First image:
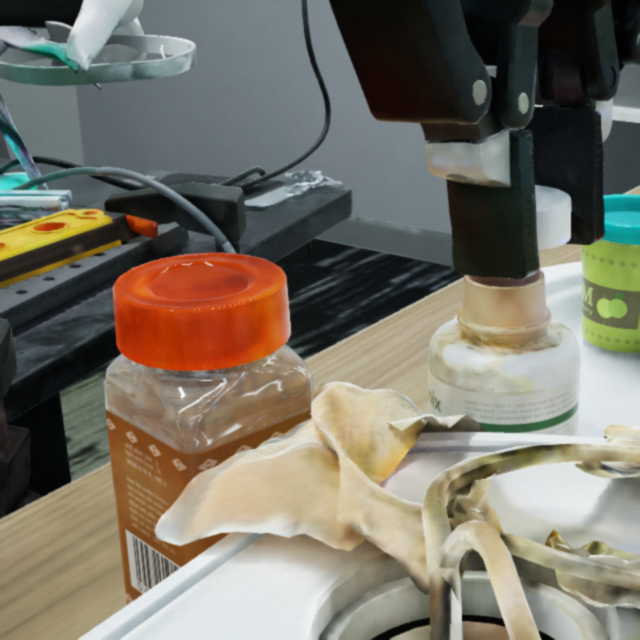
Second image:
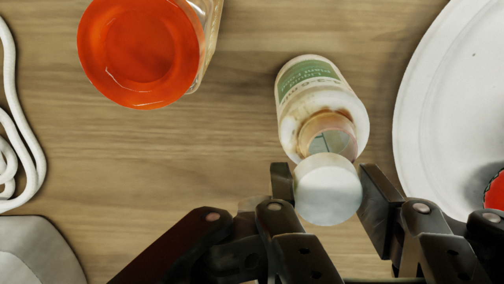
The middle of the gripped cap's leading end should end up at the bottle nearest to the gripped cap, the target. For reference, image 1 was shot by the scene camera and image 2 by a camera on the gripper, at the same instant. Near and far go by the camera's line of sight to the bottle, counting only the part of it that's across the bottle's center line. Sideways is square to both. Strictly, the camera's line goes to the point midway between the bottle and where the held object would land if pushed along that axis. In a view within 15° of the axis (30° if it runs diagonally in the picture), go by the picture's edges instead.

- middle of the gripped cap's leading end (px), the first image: (518, 237)
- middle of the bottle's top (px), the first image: (504, 274)
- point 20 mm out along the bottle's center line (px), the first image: (505, 204)
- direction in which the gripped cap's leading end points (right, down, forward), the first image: [0.02, 0.94, 0.35]
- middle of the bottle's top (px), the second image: (331, 151)
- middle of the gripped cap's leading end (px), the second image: (323, 182)
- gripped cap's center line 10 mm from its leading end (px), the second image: (327, 195)
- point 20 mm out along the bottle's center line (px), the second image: (340, 174)
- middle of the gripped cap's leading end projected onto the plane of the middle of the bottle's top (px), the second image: (318, 166)
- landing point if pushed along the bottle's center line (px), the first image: (518, 284)
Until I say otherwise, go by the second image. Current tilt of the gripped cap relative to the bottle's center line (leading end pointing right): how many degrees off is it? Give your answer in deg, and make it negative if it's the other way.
-1
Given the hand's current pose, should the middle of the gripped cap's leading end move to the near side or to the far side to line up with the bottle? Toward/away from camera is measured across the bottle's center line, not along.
near side
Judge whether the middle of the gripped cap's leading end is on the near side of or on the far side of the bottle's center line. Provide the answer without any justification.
far side
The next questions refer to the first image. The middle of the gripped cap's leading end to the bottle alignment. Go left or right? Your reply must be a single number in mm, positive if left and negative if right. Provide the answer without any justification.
4
